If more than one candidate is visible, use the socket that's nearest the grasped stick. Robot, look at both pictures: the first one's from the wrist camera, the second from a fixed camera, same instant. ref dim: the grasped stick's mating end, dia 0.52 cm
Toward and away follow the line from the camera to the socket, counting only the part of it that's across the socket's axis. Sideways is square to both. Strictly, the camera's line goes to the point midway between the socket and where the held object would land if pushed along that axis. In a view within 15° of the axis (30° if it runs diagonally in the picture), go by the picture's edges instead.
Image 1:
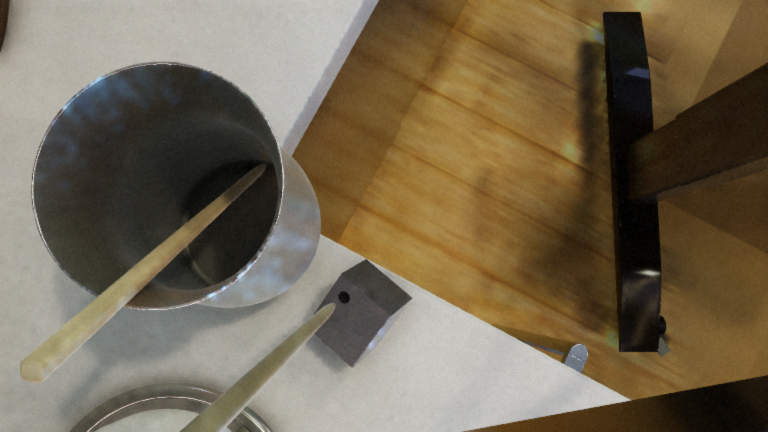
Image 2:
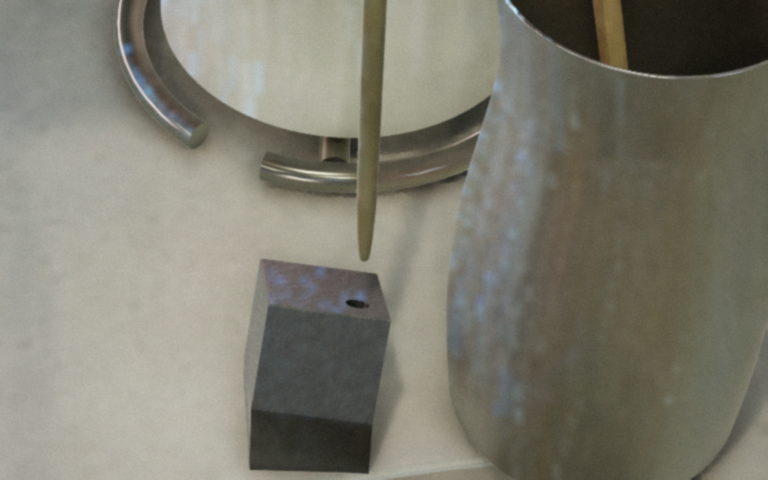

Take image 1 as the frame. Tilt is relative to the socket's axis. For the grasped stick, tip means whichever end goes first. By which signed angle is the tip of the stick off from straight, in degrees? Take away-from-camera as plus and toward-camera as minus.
+20°
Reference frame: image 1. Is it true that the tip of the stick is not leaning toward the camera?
Yes
